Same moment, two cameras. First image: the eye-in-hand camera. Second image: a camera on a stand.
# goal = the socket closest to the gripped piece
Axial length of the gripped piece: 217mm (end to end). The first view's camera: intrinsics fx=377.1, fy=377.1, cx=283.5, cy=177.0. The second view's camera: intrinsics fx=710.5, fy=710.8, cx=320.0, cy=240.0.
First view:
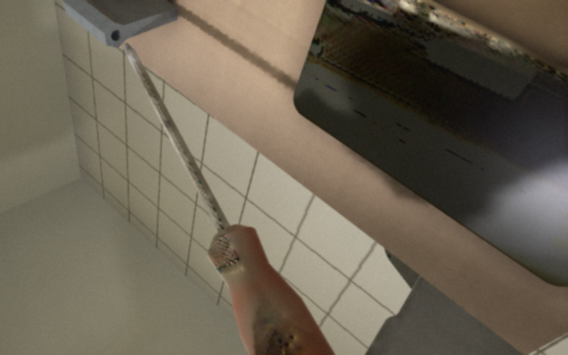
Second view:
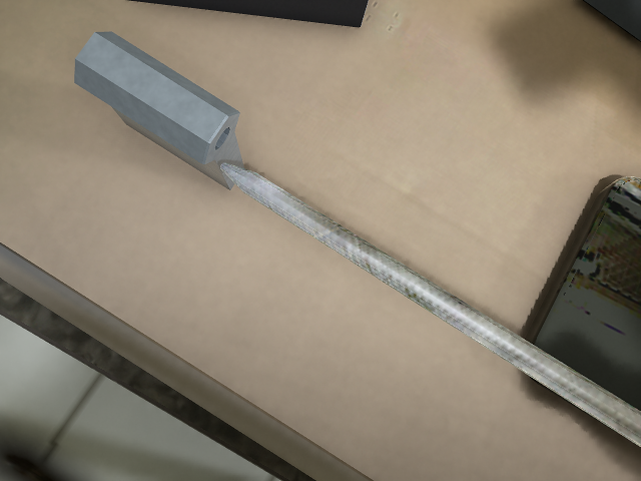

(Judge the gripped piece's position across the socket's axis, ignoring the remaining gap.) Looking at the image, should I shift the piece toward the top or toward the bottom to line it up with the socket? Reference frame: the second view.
Shift it toward the top of the image.
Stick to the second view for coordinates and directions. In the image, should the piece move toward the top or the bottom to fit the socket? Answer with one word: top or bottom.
top
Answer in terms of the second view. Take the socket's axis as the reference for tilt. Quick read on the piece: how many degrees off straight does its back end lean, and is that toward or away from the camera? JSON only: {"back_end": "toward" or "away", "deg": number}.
{"back_end": "toward", "deg": 19}
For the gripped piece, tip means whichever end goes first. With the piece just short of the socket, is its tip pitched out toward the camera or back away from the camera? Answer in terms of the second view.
Back away from the camera
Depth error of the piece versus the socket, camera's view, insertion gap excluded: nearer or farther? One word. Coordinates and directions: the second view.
farther
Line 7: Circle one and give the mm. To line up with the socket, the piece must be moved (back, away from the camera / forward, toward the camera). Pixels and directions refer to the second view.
Forward, toward the camera, 2.4 mm
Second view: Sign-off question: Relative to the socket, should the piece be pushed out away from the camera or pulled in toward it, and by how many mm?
In toward the camera, 2.4 mm
